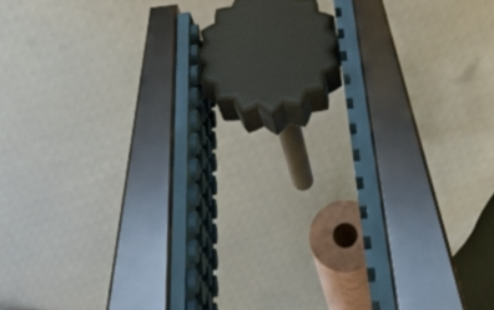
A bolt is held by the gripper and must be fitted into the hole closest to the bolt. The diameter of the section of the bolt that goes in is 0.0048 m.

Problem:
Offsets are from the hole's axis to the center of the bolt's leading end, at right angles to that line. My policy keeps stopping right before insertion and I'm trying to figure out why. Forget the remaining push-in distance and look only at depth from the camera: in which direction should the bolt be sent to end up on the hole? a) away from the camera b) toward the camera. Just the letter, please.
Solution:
b
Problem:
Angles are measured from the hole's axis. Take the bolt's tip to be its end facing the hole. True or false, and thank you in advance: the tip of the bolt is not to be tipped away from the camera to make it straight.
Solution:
True
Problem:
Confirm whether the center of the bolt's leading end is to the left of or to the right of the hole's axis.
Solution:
Left
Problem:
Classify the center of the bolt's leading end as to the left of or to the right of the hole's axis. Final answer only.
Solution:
Left
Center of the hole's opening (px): (345, 235)
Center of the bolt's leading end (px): (303, 180)
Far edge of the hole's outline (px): (342, 223)
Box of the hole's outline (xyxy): [333, 223, 357, 247]
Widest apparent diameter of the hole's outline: 24 px
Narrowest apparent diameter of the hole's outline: 24 px
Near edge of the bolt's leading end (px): (305, 191)
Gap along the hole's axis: 24 mm
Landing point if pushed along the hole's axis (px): (314, 222)
